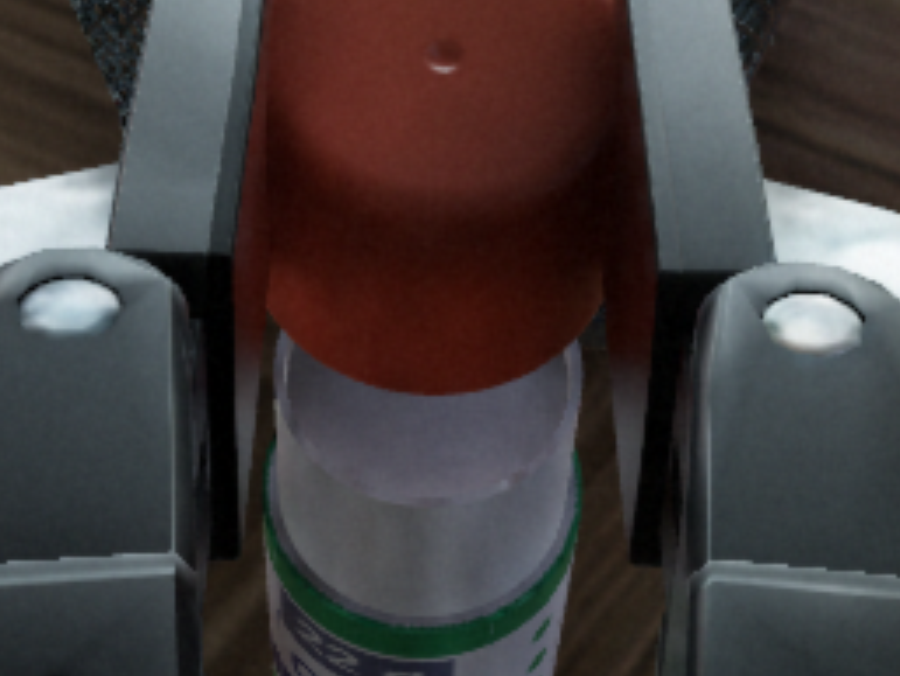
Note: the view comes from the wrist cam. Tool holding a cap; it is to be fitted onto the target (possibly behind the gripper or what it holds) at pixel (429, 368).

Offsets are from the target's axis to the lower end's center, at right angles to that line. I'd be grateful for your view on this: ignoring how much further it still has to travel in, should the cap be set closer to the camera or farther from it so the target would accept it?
closer
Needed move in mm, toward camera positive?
2.6 mm
